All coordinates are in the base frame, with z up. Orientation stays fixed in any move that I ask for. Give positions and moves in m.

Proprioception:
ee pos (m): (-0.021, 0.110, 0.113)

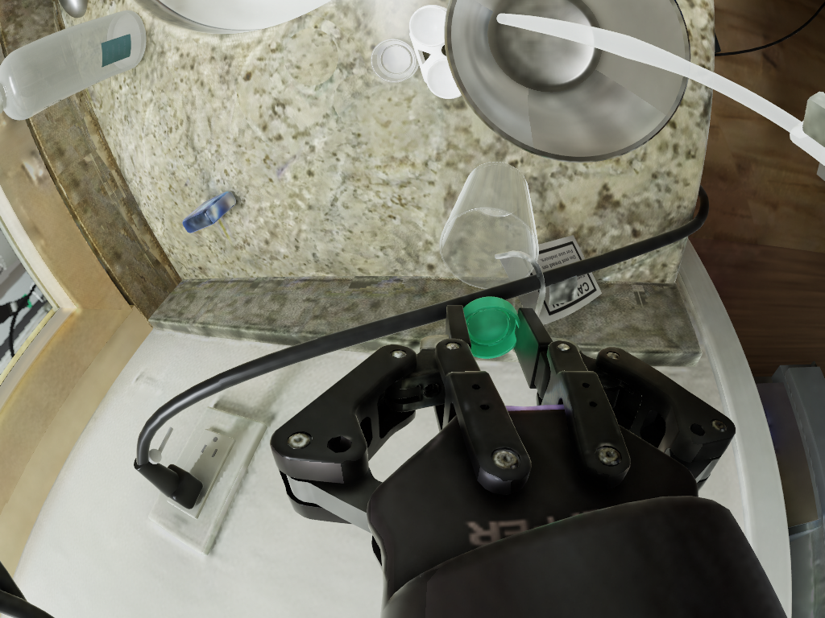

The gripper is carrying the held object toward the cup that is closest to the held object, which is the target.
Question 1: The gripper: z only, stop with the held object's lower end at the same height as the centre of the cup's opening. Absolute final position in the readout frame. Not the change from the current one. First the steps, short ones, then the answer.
Now at (-0.021, 0.110, 0.113)
Move by (0.000, 0.000, -0.035)
x: -0.021 + 0.000 = -0.021
y: 0.110 + 0.000 = 0.110
z: 0.113 - 0.035 = 0.078
Answer: (-0.021, 0.110, 0.078)
